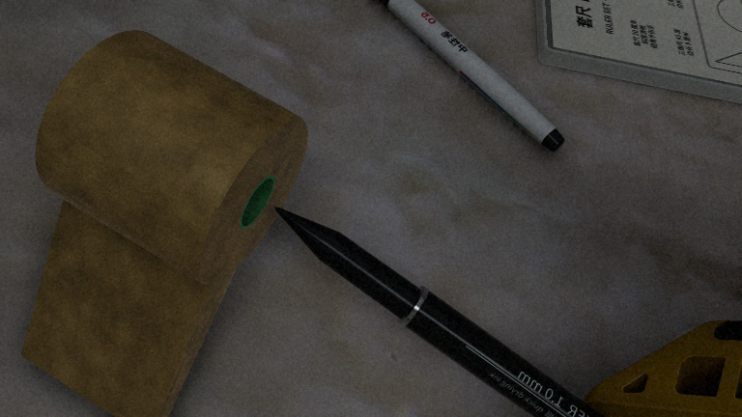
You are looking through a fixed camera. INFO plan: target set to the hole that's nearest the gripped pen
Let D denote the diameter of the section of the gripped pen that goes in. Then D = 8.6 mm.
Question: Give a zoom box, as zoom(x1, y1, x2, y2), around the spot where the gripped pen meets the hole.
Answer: zoom(210, 150, 410, 350)
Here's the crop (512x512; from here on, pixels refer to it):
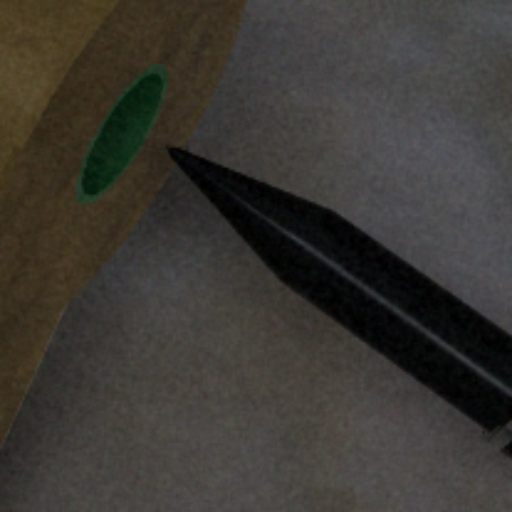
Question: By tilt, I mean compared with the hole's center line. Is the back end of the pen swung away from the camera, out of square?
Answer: Yes
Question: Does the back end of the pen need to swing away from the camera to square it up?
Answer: No
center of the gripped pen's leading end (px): [166, 146]
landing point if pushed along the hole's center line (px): [125, 123]
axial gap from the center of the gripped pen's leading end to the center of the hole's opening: 4.6 mm
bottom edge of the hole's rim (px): [86, 195]
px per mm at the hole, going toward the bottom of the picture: 10.6
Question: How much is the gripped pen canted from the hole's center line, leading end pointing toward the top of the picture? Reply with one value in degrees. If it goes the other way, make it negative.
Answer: 5
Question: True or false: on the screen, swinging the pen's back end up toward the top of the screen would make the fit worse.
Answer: False
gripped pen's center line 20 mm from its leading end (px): [341, 271]
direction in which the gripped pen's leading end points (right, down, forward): [-0.81, -0.58, -0.04]
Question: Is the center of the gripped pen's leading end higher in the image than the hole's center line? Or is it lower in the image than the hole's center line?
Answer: higher
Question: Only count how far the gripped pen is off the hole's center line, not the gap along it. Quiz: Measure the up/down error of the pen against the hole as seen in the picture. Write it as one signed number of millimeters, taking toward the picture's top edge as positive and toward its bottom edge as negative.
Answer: +1.0 mm
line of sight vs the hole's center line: 73 degrees
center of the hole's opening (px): [123, 134]
